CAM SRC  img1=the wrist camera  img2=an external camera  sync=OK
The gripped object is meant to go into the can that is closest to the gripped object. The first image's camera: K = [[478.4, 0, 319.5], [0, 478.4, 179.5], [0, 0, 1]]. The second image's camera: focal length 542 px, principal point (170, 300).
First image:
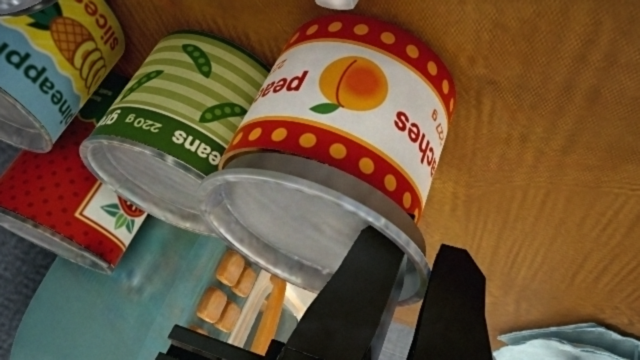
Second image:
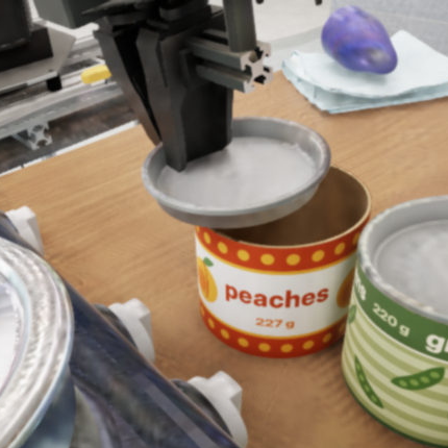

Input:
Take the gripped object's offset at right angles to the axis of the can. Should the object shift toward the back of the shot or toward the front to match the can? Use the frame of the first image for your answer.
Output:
Toward the back
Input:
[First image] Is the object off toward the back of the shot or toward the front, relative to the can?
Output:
Toward the front
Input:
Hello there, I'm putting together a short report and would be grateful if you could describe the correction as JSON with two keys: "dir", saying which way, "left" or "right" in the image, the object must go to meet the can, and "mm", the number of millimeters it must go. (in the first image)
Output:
{"dir": "left", "mm": 3.5}
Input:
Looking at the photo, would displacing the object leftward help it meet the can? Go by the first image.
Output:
Yes
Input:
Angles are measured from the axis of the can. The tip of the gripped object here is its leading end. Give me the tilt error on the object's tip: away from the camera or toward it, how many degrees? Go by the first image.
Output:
Away from the camera, 3°
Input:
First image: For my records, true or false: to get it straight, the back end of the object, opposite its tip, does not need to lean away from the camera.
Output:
False
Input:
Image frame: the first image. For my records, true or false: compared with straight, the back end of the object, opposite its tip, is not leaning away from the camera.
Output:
True
